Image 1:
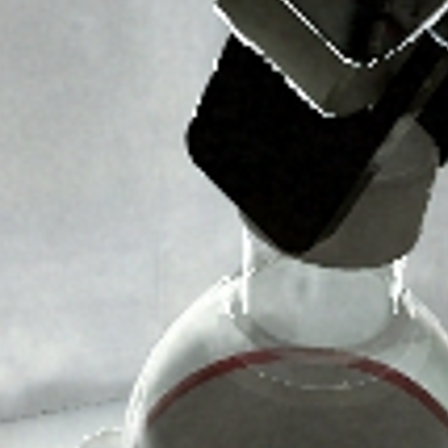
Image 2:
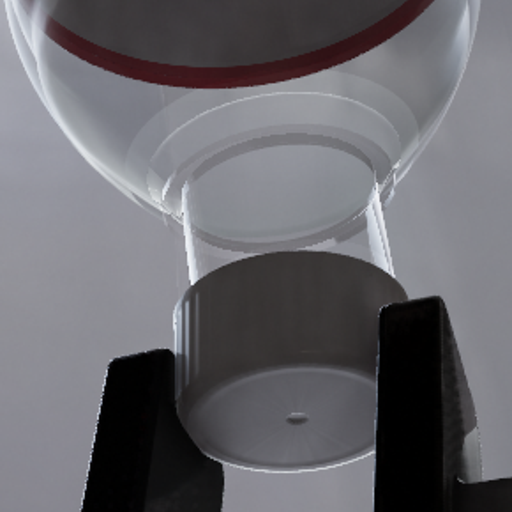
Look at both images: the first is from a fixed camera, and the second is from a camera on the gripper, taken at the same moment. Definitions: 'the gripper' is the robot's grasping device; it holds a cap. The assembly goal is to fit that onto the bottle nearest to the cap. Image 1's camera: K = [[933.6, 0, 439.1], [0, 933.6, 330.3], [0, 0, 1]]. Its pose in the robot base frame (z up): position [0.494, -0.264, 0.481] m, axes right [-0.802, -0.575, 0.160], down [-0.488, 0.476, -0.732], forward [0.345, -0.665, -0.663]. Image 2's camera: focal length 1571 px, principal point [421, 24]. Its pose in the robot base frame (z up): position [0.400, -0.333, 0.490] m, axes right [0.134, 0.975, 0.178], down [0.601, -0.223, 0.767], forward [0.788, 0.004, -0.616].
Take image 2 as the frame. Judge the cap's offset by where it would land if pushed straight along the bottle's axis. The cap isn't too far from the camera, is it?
Yes, it is.
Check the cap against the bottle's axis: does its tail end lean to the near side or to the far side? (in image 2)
Near side
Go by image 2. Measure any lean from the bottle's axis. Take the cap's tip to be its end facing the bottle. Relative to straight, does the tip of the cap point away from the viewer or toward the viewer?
away
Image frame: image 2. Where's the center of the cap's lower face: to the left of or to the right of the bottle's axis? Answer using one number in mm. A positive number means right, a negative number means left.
-0.6
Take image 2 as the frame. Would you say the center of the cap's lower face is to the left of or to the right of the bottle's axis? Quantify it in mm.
Left, 0.6 mm
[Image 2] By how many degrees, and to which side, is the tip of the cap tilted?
5° to the right
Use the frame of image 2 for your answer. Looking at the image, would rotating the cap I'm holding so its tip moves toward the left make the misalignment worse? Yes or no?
No
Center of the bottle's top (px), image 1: [321, 294]
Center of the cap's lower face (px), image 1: [329, 209]
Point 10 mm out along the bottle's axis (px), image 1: [326, 243]
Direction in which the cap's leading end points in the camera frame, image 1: [-0.26, 0.72, 0.64]
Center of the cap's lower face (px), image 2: [292, 318]
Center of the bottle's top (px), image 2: [280, 202]
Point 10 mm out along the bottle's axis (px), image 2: [291, 273]
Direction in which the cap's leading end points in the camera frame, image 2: [-0.10, -0.73, 0.67]
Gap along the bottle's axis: 15.6 mm
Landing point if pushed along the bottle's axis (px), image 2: [276, 205]
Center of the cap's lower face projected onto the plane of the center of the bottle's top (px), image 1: [321, 290]
